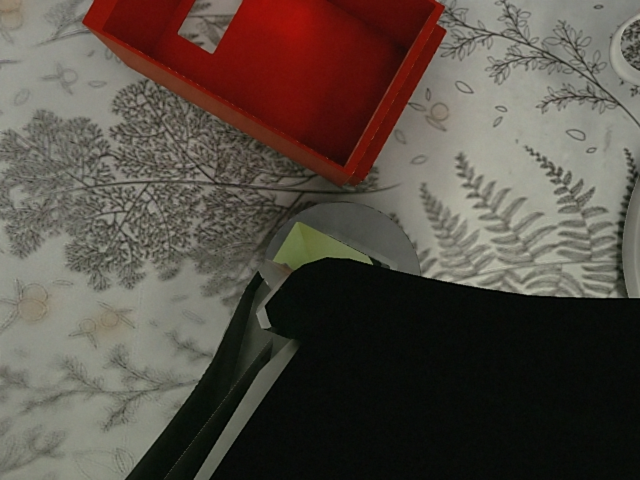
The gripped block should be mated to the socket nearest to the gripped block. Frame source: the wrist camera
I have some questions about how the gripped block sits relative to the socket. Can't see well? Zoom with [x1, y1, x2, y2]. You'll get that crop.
[170, 140, 430, 400]
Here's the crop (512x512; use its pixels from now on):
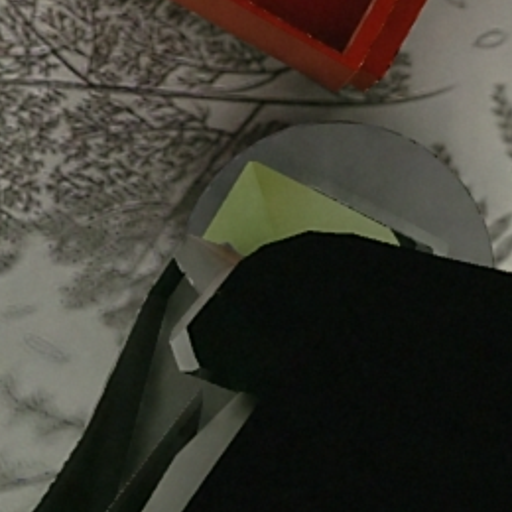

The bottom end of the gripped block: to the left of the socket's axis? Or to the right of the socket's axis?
left

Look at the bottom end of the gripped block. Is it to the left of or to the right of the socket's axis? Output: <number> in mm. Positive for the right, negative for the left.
-11

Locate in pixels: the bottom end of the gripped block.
[279, 261]

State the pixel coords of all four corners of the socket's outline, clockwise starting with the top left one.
[306, 182], [436, 249], [368, 379], [238, 313]

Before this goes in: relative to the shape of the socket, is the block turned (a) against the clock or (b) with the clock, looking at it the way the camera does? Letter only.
b

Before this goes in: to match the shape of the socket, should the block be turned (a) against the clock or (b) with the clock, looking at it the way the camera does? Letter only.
a

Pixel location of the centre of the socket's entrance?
[337, 281]

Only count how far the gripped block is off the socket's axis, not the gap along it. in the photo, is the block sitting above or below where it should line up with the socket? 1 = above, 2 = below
1

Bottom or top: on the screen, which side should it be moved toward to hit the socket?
bottom

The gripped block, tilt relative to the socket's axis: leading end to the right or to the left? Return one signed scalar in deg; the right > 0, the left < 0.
-7

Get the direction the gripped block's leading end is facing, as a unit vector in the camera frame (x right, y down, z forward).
[-0.17, -0.41, 0.90]

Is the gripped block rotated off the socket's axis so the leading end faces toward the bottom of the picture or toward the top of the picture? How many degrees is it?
up, 23 deg

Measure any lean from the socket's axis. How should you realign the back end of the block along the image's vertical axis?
Tilt it up

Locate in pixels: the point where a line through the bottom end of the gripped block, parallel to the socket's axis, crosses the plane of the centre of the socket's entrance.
[276, 248]
